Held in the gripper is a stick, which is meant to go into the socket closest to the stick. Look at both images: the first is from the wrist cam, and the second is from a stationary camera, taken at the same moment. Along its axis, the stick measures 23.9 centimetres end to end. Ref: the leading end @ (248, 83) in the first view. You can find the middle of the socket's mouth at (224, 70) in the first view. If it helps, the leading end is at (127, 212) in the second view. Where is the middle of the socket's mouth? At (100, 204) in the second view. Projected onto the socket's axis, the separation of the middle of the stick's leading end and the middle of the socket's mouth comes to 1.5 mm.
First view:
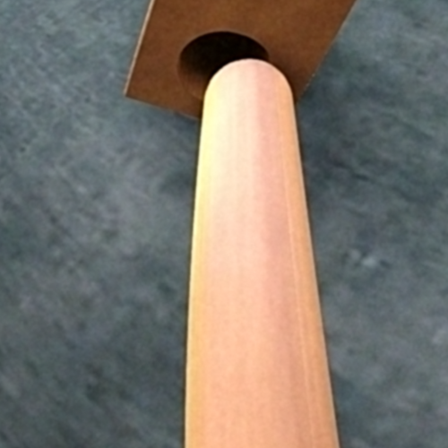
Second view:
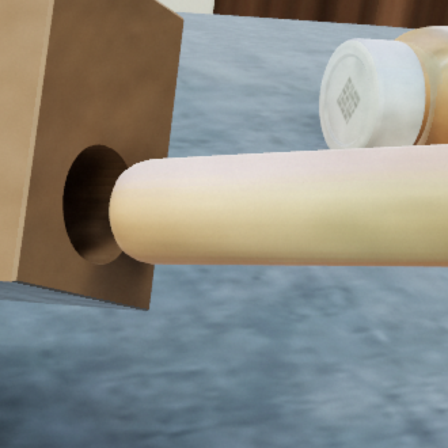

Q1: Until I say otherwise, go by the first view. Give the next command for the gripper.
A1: Move the stick 4.2 mm to the left and 1.8 mm toward the viewer. Then slide it straight in.
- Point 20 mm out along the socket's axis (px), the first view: (222, 152)
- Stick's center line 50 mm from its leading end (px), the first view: (264, 357)
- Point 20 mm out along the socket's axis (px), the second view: (221, 206)
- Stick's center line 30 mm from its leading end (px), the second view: (315, 209)
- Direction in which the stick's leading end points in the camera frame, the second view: [-0.85, -0.02, 0.52]
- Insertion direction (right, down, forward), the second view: [-0.85, -0.04, 0.53]
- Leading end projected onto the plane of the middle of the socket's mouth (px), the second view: (118, 212)
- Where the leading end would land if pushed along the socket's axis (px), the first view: (247, 78)
